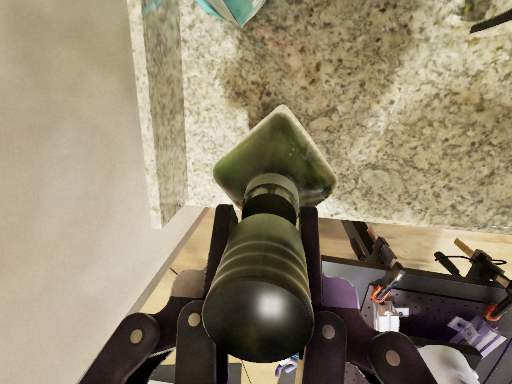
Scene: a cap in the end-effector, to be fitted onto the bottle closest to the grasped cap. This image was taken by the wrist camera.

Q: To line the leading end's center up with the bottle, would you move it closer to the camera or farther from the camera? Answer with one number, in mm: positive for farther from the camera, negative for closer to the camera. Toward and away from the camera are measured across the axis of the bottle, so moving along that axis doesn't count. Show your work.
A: Leading end at (265, 247), bottle at (268, 219)
Gap along the axis ≈ 22.2 mm
Pushed straight on, it lands at (268, 222)
Its miss has a component of 3.2 px farther from the camera
Scale that way ≈ 1.83 px/mm
Offset = 3.2 / 1.83 = 1.7 mm
=> -1.7

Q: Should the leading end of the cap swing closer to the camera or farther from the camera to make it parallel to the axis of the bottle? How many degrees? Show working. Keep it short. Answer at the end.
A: If it were straight, the cap would be seen about 33° from end-on
It's seen about 32° from end-on
Its rear end leans 33 - 32 = 1° closer to the camera, so its leading end points farther from the camera
=> Closer, 1°

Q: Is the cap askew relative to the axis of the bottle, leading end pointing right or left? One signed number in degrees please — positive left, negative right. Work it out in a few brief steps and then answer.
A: Leading end at (265, 247)
30 mm back along its center line: (259, 302)
If it were straight, that would be at (258, 303)
The difference has a component of 0.4 px right
At about 3.38 px/mm, that's 0.4 / 3.38 = 0.1 mm
Its rear end leans asin(0.1 / 30) = 0° that way
=> 0

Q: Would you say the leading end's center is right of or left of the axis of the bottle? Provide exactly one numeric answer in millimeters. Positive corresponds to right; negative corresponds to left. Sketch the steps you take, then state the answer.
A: Leading end at (265, 247), bottle at (268, 219)
Gap along the axis ≈ 22.2 mm
Pushed straight on, it lands at (268, 222)
Its miss has a component of 0.5 px right
Scale that way ≈ 2.04 px/mm
Offset = 0.5 / 2.04 = 0.2 mm
=> 0.2
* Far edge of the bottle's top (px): (265, 243)
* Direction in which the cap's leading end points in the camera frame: [0.10, -0.34, 0.94]
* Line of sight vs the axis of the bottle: 27°
